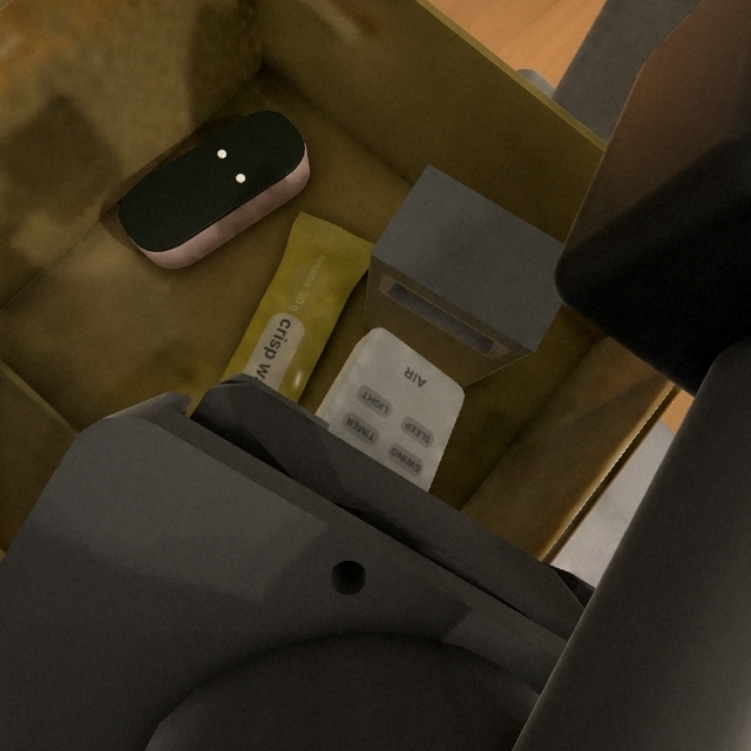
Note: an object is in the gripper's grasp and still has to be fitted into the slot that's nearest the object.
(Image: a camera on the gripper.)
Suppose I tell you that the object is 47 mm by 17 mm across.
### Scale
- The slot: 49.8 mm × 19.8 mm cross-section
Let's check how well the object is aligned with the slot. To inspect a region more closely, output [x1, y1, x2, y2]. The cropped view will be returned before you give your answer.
[270, 210, 570, 510]
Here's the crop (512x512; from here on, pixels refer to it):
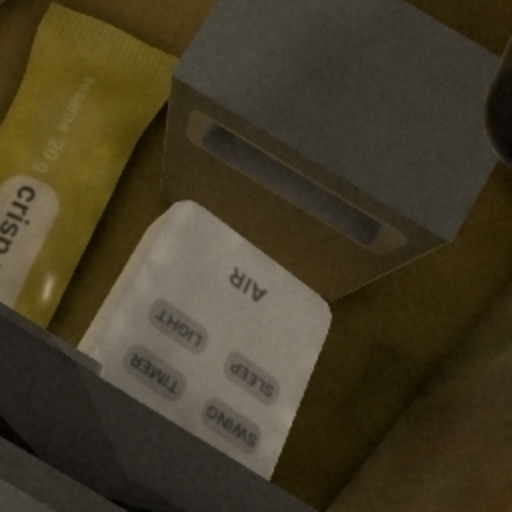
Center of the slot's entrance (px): (291, 185)
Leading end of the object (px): (246, 260)
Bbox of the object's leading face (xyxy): [159, 192, 335, 321]
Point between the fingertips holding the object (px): (136, 488)
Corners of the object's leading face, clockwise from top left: (159, 219), (190, 192), (335, 302), (295, 321)
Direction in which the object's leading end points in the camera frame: [0.41, -0.76, 0.51]
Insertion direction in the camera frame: [0.52, -0.84, 0.15]
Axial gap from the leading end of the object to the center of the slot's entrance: 0.022 m
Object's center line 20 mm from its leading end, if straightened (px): (203, 332)
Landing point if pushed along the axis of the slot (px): (292, 185)
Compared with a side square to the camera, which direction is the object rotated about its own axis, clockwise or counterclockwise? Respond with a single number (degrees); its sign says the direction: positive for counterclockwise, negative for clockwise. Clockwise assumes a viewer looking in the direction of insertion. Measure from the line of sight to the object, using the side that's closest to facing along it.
-19
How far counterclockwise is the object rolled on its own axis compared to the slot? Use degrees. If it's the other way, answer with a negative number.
-16
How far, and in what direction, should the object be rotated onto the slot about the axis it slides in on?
16 degrees counterclockwise
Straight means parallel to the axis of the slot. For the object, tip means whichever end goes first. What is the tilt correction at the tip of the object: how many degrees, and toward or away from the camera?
22° toward the camera
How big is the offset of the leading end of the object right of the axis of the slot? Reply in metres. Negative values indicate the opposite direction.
0.000
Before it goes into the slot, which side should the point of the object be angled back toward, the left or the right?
It should be angled back toward the right.
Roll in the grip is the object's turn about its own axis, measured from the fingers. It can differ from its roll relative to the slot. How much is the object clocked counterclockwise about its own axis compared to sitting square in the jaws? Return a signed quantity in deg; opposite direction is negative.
-6
